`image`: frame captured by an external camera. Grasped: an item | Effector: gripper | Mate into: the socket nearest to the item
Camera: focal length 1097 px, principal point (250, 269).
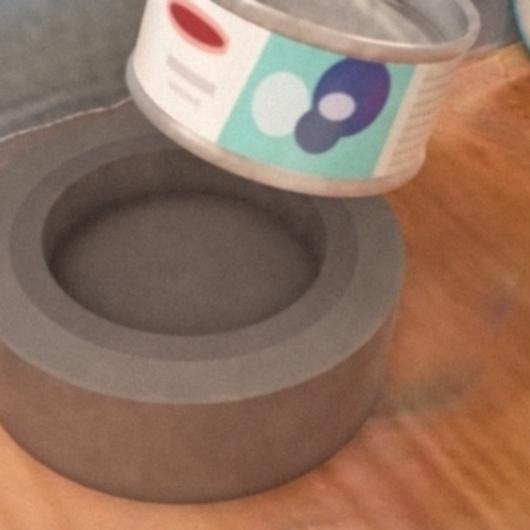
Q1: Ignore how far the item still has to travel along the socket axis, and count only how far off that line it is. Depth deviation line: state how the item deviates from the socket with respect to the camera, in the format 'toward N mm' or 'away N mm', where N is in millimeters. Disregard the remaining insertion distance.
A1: toward 2.4 mm

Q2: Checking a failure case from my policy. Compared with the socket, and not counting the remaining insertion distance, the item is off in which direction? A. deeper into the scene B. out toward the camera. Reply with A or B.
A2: B

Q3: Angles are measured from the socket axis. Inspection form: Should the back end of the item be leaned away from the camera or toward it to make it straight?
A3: The back end should be leaned 8° toward the camera.

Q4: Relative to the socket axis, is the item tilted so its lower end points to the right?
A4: no

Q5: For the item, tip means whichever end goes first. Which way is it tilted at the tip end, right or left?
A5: left

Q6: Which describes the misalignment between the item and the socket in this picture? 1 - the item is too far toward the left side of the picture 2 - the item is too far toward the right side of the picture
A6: 2

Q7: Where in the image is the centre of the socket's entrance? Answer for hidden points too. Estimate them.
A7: (185, 233)

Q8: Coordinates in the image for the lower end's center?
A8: (276, 111)

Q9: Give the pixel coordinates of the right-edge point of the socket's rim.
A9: (327, 240)

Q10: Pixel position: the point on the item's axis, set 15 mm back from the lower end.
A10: (297, 48)

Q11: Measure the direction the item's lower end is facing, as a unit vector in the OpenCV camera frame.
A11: [-0.28, 0.79, 0.55]

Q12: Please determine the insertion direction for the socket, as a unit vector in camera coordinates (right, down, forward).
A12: [-0.05, 0.74, 0.67]

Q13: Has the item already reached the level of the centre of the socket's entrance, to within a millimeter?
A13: no

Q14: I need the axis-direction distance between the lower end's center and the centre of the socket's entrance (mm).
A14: 37.6

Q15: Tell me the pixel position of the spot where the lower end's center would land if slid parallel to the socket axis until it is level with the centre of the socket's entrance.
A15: (265, 243)

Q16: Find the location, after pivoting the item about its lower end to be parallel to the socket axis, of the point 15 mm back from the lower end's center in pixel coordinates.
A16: (280, 50)
